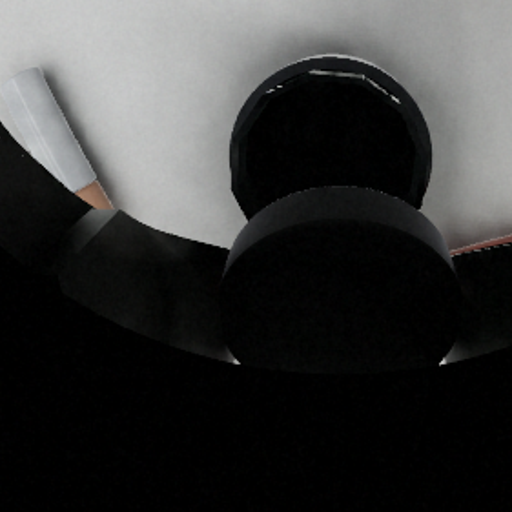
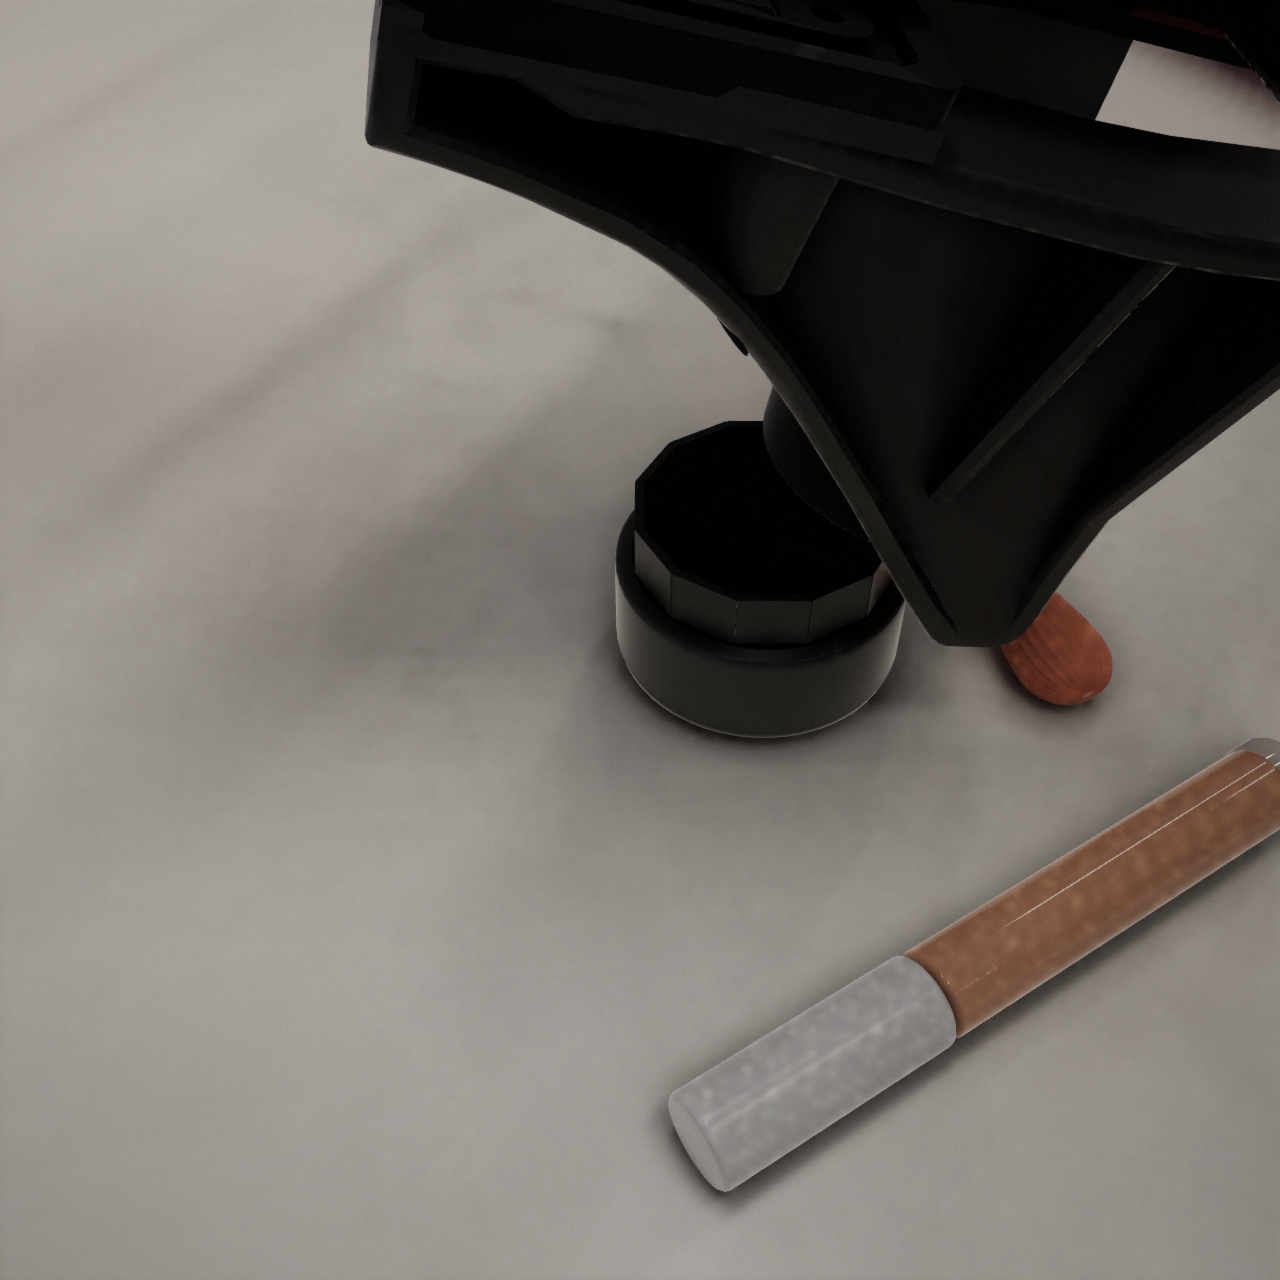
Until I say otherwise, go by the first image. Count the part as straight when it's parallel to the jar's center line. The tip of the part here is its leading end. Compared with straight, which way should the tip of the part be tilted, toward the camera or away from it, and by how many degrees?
Away from the camera, 11°
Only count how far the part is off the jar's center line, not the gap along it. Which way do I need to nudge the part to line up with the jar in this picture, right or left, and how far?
Left, 4 mm
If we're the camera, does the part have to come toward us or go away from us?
toward us
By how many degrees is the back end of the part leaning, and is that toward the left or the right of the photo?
2°, toward the right.
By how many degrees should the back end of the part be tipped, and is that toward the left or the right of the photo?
2°, toward the left.
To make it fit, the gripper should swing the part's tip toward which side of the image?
Right
